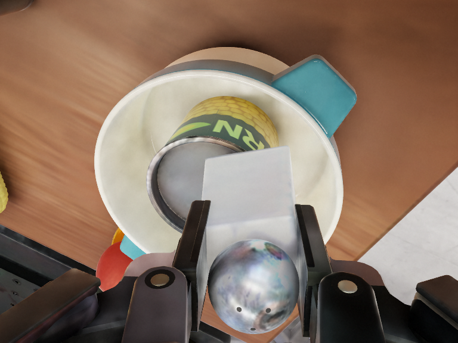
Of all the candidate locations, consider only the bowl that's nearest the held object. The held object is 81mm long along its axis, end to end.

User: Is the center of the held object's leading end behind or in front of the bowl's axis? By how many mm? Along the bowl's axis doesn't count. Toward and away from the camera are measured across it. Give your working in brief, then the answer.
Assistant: Leading end at (252, 185), bowl at (212, 195)
Gap along the axis ≈ 8.5 mm
Pushed straight in, it lands at (254, 175)
Its miss has a component of 33.1 px toward the viewer
Scale that way ≈ 1.69 px/mm
Offset = 33.1 / 1.69 = 19.6 mm
=> In front, 19.6 mm
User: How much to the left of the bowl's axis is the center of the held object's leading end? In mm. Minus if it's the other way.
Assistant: -16.4
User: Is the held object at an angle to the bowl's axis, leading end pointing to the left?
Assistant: Yes
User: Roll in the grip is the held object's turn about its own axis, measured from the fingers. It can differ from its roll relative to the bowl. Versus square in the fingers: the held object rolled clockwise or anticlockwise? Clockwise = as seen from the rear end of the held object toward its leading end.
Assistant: Anticlockwise
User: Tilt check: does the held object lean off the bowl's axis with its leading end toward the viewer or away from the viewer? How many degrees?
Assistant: Away, 11°
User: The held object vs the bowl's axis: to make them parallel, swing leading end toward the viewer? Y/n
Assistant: Yes
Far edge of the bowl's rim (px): (189, 273)
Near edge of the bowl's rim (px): (244, 84)
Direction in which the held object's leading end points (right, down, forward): [0.05, -0.38, 0.92]
